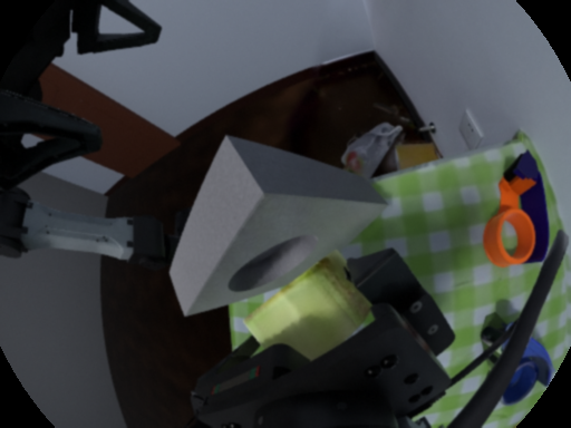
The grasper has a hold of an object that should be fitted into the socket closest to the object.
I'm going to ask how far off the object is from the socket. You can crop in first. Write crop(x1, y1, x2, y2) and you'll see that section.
crop(160, 110, 420, 370)
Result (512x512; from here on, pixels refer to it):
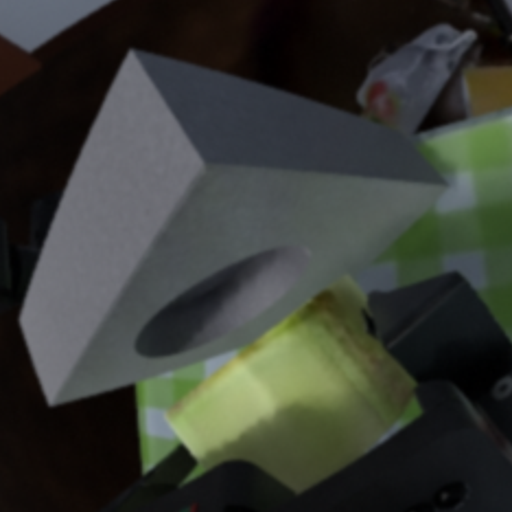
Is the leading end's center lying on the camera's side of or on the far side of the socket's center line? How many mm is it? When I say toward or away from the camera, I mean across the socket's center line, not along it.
Hard to tell from this view: probably between 32.0 mm to the camera's side and 18.0 mm to the camera's side. I'd look again from closer, or from another side.
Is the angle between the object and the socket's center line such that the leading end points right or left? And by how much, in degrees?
7° left
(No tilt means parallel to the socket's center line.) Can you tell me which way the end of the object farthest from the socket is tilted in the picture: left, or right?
Right
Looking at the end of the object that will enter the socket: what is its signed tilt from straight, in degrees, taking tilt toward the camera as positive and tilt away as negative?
7°
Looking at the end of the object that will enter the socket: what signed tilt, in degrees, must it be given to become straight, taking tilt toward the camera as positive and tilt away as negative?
-7°
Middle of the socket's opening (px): (226, 307)
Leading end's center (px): (258, 348)
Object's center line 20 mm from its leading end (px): (292, 391)
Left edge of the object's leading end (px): (167, 414)
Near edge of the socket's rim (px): (207, 277)
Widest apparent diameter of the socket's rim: 200 px
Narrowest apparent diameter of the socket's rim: 58 px
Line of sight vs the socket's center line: 74°
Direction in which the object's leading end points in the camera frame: [-0.61, -0.73, 0.32]
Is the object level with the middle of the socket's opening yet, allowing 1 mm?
No
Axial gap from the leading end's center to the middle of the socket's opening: 26.1 mm
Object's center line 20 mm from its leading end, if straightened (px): (287, 394)
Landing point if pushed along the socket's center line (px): (223, 289)
